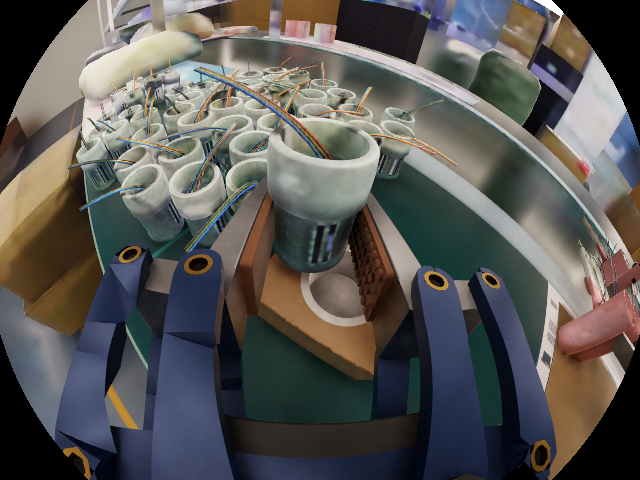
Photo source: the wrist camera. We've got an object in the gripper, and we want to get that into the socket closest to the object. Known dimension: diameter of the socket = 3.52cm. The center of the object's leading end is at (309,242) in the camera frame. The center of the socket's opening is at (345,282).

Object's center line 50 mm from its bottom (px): (324,143)
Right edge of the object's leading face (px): (345,252)
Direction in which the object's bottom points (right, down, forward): [-0.13, 0.63, 0.77]
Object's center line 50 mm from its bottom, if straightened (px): (323,150)
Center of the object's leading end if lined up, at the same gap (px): (350,273)
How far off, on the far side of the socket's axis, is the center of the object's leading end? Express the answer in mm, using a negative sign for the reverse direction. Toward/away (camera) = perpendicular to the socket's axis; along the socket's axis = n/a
9.3
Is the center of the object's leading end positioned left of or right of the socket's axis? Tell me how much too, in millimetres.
Left, 21.8 mm
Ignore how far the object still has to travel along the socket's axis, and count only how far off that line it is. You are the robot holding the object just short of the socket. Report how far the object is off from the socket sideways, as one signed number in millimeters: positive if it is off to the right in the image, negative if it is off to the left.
-21.8 mm
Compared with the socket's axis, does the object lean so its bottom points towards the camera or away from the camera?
Towards
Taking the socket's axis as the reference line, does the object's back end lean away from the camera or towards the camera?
Away
